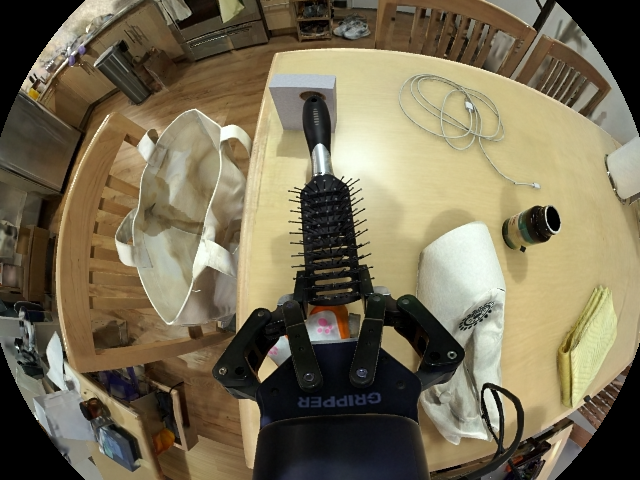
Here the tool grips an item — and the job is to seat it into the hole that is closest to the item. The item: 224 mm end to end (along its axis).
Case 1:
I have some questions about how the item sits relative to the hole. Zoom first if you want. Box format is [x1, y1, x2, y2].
[270, 50, 380, 160]
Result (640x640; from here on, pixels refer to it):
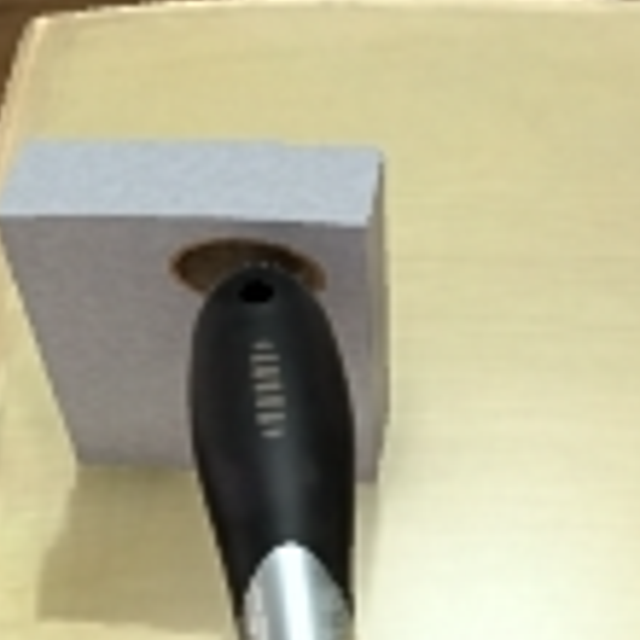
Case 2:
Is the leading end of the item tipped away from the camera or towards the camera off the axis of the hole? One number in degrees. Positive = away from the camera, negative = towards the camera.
+5
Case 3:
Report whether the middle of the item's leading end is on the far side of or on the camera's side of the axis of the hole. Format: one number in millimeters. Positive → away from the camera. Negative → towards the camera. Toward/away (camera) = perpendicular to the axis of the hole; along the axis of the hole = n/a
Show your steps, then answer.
Leading end at (253, 270), hole at (246, 272)
Gap along the axis ≈ 3.8 mm
Pushed straight in, it lands at (256, 258)
Its miss has a component of 16.8 px towards the camera
Scale that way ≈ 3.29 px/mm
Offset = 16.8 / 3.29 = 5.1 mm
Answer: -5.1
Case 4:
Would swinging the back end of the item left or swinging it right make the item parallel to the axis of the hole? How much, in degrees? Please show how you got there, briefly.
Leading end at (253, 270)
50 mm back along its center line: (279, 454)
If it were straight, that would be at (202, 457)
The difference has a component of 73.0 px right
At about 5.57 px/mm, that's 73.0 / 5.57 = 13.1 mm
Its back end leans asin(13.1 / 50) = 15° that way, so its leading end points left
Answer: left, 15 degrees
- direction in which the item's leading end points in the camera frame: [-0.11, -0.98, 0.19]
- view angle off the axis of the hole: 46 degrees
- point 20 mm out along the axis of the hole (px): (227, 340)
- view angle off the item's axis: 44 degrees
